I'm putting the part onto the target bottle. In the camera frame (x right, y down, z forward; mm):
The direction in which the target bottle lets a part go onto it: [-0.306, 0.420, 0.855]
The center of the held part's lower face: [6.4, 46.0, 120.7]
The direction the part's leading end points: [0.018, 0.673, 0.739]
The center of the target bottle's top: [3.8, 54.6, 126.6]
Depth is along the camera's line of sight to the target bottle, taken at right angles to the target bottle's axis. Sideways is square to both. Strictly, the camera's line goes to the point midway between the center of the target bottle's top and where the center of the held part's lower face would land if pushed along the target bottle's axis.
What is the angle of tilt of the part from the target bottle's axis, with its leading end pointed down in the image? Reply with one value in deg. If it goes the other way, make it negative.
20
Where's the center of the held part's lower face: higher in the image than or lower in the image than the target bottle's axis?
higher
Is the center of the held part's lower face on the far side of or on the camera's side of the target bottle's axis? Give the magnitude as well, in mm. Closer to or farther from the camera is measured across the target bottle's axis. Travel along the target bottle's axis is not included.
far side, 0.7 mm
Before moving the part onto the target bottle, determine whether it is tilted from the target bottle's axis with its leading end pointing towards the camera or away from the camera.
away
